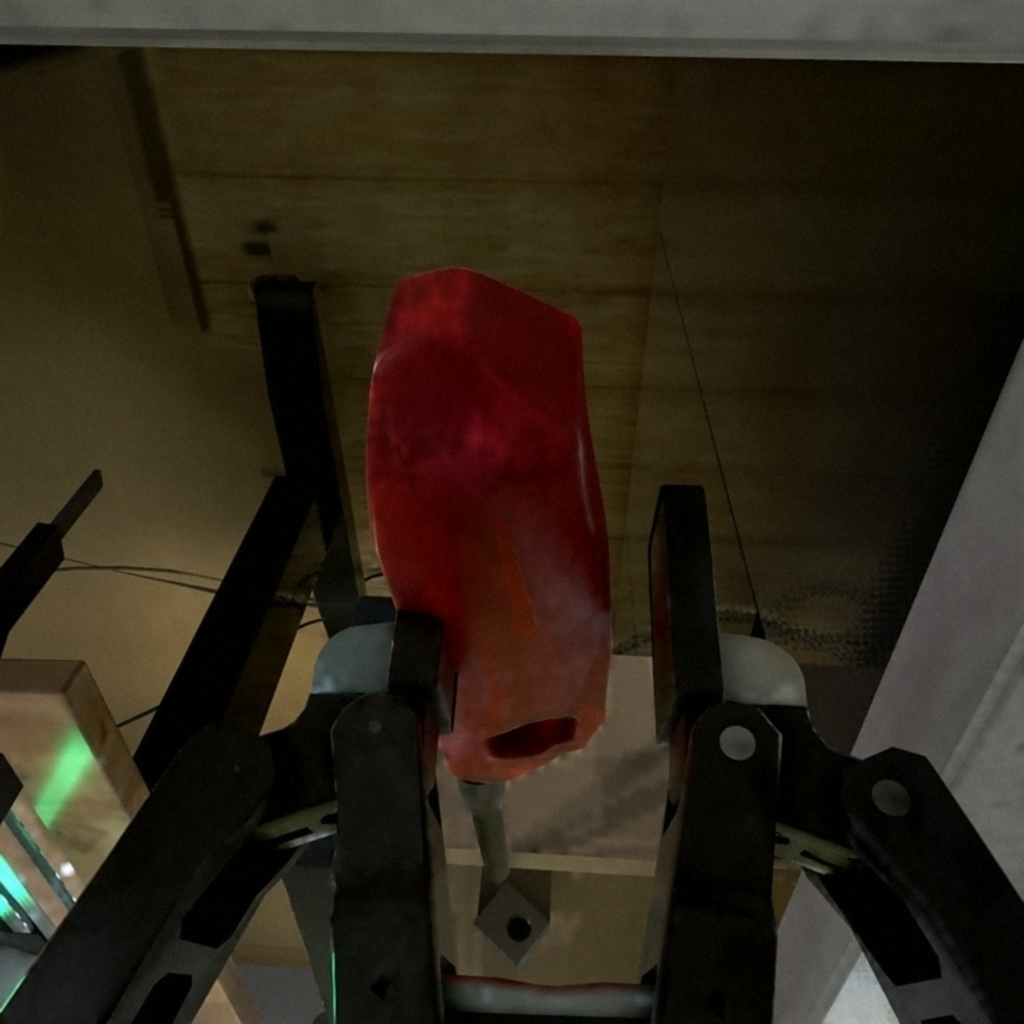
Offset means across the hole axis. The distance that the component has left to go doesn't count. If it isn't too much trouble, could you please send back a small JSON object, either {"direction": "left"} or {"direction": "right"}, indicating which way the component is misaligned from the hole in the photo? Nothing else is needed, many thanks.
{"direction": "left"}

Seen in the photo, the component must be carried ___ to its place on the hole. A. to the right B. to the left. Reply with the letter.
A
